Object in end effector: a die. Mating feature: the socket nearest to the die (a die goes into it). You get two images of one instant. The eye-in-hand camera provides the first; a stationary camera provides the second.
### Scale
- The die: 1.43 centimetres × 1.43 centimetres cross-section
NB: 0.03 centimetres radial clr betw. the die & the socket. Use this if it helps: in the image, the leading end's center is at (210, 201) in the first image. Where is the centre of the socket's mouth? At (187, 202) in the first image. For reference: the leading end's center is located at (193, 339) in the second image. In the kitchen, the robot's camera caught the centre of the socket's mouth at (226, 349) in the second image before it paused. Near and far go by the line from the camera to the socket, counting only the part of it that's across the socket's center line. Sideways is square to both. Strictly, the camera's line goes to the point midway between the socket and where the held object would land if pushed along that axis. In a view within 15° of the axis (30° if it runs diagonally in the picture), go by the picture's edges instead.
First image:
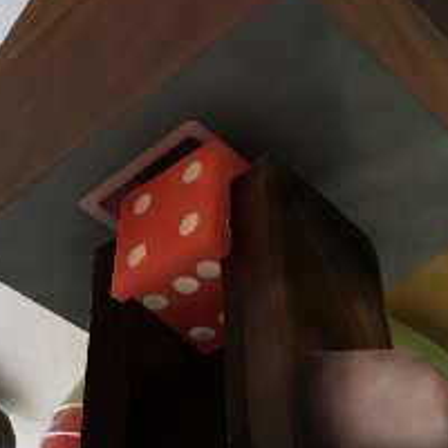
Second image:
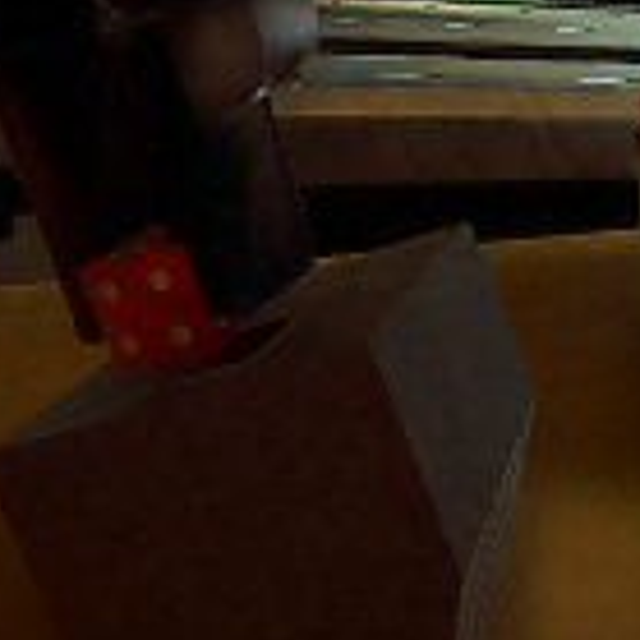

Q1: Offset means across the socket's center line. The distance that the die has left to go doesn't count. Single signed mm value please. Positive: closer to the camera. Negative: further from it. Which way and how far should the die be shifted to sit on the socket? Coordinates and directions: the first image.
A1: -2.6
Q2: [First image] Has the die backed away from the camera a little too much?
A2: No
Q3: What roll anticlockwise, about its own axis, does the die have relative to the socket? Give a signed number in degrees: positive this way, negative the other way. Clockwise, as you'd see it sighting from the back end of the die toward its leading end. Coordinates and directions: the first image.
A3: 0
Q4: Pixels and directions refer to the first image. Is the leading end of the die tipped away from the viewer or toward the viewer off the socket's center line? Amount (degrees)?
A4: 0°
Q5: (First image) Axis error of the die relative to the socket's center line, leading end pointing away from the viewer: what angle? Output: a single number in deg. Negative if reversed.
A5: 0
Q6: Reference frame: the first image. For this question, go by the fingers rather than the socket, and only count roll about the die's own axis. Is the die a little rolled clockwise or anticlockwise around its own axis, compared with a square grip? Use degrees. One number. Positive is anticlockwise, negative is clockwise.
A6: 4
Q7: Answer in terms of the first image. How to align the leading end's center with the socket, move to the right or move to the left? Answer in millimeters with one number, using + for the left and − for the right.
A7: 2.5
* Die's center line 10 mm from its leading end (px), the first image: (207, 270)
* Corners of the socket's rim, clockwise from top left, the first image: (95, 204), (191, 134), (279, 201), (184, 263)
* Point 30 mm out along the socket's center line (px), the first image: (205, 425)
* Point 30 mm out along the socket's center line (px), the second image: (135, 133)
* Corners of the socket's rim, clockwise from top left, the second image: (147, 389), (204, 341), (299, 312), (250, 359)
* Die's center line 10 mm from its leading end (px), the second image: (166, 269)
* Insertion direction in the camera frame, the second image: [0.35, 0.93, 0.13]
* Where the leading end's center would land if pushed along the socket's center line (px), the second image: (201, 357)
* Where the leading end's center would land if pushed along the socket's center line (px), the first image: (208, 184)
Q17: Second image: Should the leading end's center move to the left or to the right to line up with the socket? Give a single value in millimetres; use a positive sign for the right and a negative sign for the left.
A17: 3.2
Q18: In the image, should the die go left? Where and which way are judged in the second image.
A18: No
